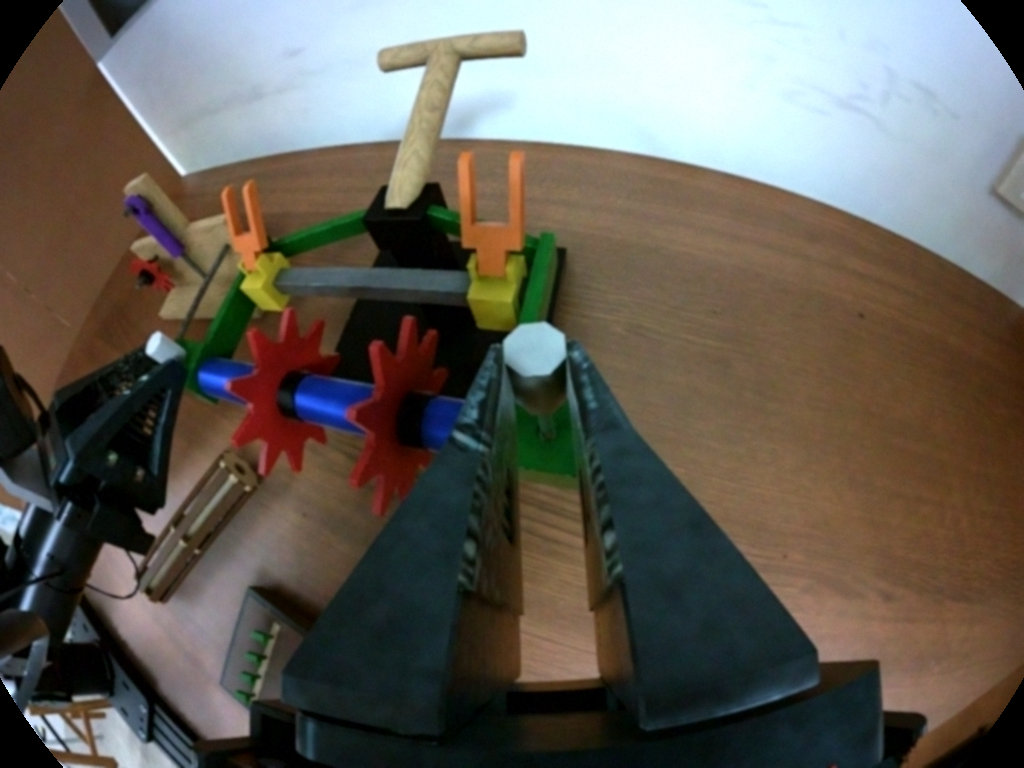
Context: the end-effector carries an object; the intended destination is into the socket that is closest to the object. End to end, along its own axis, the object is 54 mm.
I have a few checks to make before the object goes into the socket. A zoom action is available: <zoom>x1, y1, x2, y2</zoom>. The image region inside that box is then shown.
<zoom>490, 350, 590, 450</zoom>
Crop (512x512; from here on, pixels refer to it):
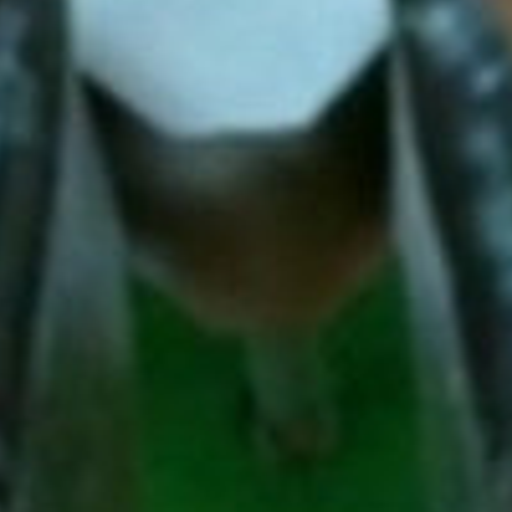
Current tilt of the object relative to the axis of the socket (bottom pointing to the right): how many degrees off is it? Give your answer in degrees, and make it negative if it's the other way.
-1
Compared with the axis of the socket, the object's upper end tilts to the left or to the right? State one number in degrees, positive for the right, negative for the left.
1
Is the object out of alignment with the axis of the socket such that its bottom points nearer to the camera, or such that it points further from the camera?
nearer
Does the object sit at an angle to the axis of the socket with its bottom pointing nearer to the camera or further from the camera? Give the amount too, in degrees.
nearer, 3°
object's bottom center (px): [294, 418]
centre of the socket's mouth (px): [294, 420]
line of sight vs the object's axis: 20°
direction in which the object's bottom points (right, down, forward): [0.13, 0.45, 0.88]
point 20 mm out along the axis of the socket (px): [276, 319]
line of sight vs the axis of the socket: 17°
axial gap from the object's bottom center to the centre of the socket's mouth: 1.2 mm
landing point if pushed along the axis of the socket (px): [295, 424]
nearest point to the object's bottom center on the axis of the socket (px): [293, 414]
